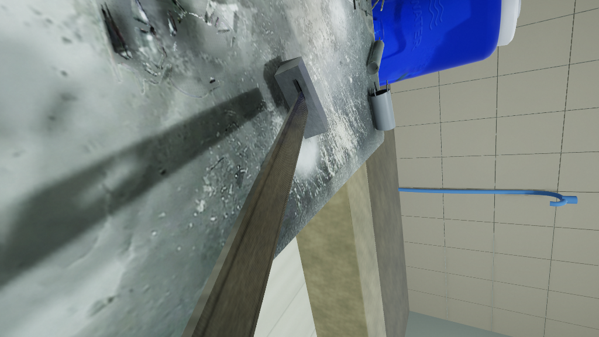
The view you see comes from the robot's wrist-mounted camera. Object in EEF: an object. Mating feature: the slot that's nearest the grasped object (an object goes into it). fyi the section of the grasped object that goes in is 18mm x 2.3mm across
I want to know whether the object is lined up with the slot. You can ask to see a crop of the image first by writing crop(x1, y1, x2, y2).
crop(270, 50, 370, 150)
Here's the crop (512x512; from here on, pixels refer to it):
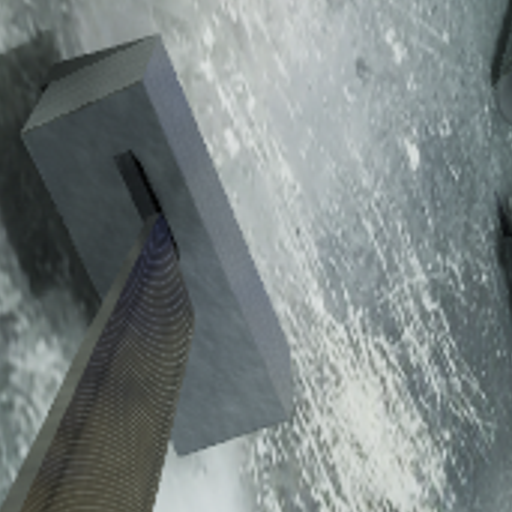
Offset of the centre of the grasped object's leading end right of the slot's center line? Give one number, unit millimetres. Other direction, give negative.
5.8
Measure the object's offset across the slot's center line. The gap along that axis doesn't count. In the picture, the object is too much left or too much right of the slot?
Too much right
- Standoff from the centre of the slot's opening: 21.6 mm
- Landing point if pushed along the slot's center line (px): [185, 218]
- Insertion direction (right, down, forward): [0.10, -0.59, 0.80]
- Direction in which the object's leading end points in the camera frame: [0.13, -0.55, 0.82]
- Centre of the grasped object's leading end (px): [173, 271]
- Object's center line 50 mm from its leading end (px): [124, 422]
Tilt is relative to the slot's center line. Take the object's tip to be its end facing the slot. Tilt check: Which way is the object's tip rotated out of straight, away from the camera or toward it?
The tip is rotated 2° away from the camera.
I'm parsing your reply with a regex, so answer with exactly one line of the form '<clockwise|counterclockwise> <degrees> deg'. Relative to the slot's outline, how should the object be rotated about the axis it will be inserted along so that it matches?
counterclockwise 6 deg
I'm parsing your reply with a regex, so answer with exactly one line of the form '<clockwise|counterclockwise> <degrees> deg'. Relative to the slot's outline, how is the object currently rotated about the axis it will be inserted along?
clockwise 6 deg
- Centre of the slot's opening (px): [149, 209]
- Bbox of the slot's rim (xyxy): [113, 152, 179, 265]
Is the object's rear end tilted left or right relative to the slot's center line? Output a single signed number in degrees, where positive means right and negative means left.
-2
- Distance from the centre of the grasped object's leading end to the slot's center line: 5.8 mm
